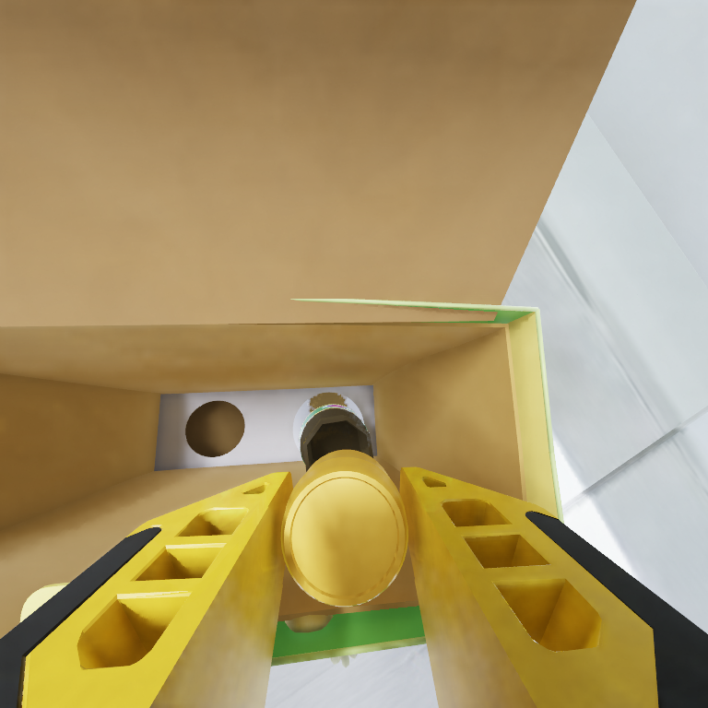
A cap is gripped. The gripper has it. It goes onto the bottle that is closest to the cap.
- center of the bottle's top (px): [338, 452]
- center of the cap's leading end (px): [346, 498]
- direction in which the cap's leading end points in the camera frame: [-0.01, 0.22, 0.98]
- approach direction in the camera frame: [-0.11, 0.18, 0.98]
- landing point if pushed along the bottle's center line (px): [345, 493]
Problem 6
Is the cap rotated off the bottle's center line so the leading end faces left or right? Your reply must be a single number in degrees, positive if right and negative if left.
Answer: 6
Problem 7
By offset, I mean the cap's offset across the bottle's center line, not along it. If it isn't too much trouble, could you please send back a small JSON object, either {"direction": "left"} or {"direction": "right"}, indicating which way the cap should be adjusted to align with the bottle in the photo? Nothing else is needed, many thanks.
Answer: {"direction": "left"}
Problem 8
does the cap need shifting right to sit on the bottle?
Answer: no
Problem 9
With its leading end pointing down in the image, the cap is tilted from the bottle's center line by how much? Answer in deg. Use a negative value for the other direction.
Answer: 2
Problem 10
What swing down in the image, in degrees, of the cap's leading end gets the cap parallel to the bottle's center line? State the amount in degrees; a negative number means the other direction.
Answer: -2
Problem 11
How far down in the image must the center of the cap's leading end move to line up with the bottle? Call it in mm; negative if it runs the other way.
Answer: -14.8
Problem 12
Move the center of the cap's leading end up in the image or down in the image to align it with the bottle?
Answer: up
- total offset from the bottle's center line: 15.0 mm
